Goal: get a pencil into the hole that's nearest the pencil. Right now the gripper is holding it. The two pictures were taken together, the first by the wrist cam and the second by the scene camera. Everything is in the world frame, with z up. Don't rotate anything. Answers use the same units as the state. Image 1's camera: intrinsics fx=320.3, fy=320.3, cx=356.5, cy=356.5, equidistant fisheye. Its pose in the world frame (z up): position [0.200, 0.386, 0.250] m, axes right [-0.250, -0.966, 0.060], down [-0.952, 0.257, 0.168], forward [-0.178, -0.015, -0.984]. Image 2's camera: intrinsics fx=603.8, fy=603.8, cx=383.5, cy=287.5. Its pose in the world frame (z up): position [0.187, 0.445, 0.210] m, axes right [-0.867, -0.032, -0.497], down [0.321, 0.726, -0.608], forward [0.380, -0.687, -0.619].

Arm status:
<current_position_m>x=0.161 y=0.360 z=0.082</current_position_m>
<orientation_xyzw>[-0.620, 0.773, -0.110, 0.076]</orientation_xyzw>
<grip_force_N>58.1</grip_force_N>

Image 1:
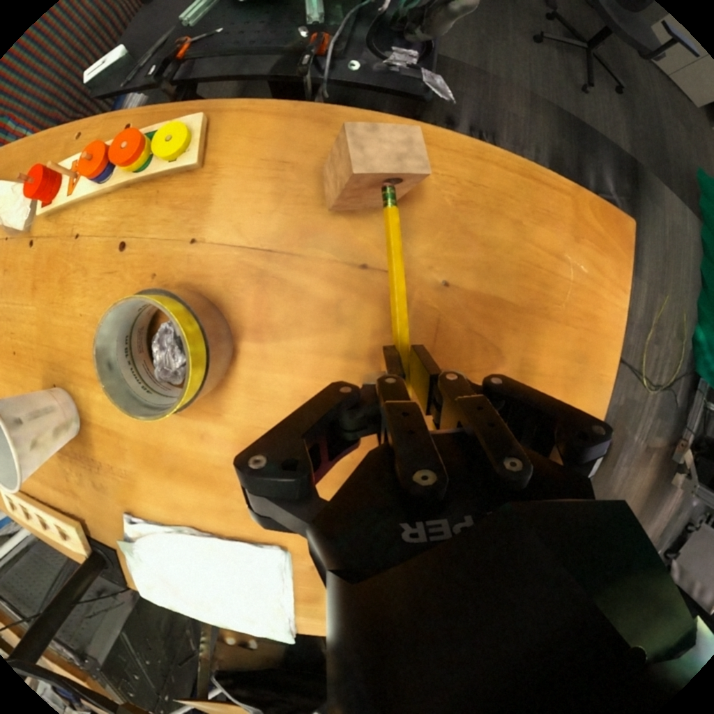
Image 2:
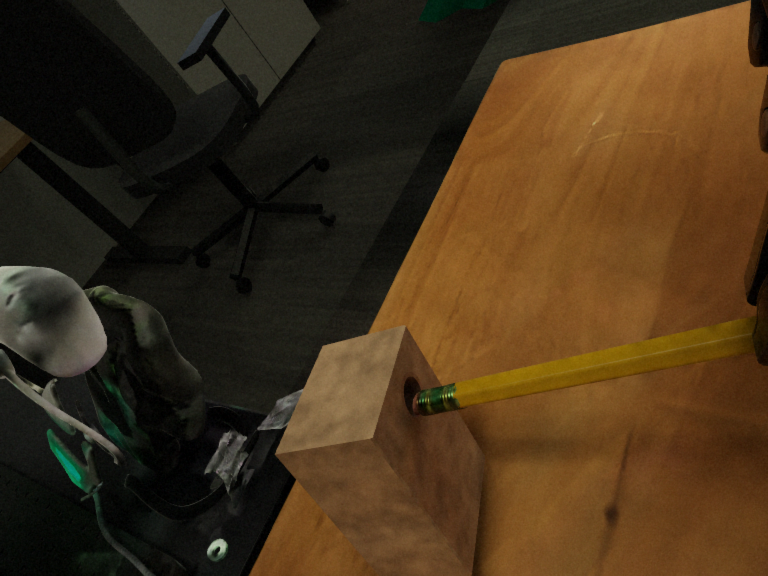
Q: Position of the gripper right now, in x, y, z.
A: x=0.161 y=0.360 z=0.082
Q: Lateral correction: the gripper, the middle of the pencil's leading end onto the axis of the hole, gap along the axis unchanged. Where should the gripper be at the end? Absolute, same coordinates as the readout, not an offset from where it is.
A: x=0.161 y=0.357 z=0.083
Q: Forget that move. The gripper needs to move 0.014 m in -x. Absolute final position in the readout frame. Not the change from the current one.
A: x=0.147 y=0.360 z=0.082
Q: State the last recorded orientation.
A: [-0.620, 0.773, -0.110, 0.076]
